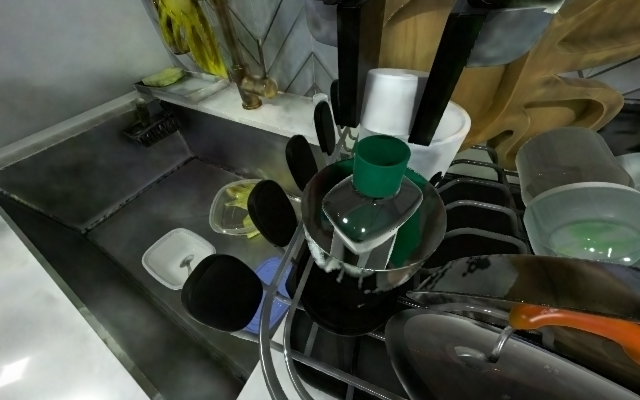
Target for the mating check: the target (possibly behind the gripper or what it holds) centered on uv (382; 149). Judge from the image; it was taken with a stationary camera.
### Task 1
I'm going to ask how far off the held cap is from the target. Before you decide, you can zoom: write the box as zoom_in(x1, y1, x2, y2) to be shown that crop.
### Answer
zoom_in(280, 30, 440, 190)
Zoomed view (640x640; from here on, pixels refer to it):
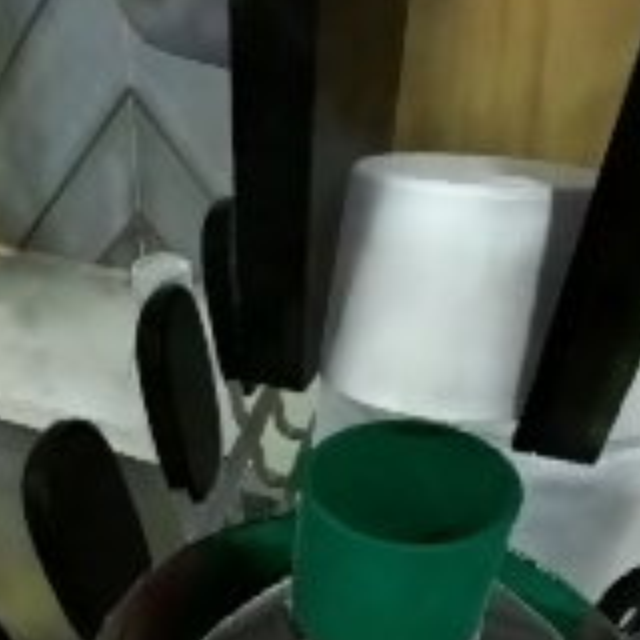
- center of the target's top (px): (409, 479)
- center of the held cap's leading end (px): (434, 379)
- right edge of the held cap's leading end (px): (557, 396)
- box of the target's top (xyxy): [300, 418, 523, 551]
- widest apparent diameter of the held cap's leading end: 242 px
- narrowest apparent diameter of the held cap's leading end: 73 px
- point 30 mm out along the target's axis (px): (492, 98)
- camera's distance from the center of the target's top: 8.2 cm
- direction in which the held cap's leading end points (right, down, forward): [-0.04, 0.78, 0.62]
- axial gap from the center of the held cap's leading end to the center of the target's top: 2.7 mm
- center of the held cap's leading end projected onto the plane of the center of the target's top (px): (429, 404)
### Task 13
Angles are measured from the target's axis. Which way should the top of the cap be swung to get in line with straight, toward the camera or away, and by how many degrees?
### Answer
Toward the camera, 12.7°
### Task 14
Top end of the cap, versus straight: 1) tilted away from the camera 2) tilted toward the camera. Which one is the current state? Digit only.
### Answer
1
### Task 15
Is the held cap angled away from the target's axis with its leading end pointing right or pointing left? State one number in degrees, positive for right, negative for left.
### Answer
-1.2
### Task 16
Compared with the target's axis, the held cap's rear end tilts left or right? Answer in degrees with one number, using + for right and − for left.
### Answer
+1.2
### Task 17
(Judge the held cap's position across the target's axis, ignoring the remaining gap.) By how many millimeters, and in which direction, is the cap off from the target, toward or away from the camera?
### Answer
13.1 mm away from the camera
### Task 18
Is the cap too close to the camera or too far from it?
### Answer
Too far
